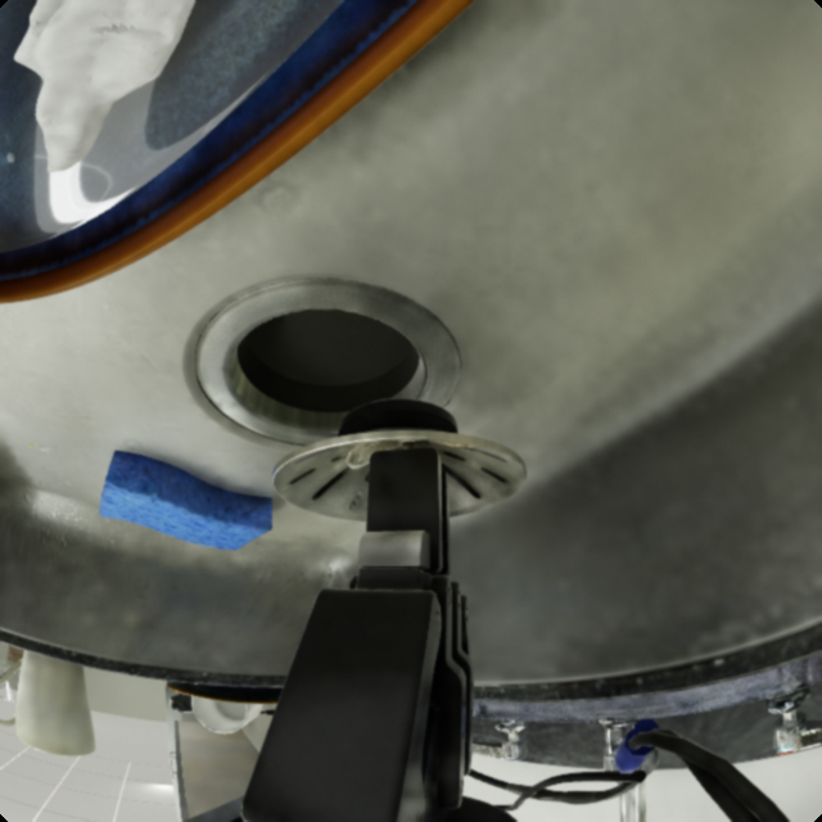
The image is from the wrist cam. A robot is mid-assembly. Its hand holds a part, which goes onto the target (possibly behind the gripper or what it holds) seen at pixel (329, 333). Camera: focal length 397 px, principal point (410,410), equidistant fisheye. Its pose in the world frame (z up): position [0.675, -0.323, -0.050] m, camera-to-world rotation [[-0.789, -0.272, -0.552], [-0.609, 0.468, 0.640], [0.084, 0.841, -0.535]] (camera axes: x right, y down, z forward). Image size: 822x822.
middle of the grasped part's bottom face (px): (397,422)
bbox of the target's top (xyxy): [244, 264, 416, 385]
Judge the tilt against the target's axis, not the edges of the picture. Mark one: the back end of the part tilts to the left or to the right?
left
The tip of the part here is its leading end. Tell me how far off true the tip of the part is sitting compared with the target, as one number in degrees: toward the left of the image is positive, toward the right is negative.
-2.3°
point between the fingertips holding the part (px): (410,464)
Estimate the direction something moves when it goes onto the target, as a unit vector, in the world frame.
[0.00, 0.00, -1.00]
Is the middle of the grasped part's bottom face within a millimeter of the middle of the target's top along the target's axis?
no
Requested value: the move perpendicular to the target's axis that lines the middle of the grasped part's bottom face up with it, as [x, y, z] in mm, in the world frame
[13.8, 30.0, 0.0]
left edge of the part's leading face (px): (344,421)
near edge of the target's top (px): (325,263)
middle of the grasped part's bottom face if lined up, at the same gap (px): (324,448)
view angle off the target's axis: 46.2°
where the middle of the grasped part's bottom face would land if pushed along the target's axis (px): (389,305)
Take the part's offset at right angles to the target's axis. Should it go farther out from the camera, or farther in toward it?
Farther out from the camera, 18.2 mm.
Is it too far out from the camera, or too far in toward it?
Too far in toward the camera, 18.2 mm.
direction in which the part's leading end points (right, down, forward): [-0.04, -0.87, 0.50]
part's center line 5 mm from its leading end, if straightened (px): (398,435)
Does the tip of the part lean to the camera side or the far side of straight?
It leans to the camera side, by 3.0°.
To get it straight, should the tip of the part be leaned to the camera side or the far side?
Lean it 3.0° to the far side.
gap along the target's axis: 61.3 mm
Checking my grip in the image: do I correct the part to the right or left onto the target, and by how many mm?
Left, 27.6 mm
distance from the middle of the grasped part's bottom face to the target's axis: 33.1 mm
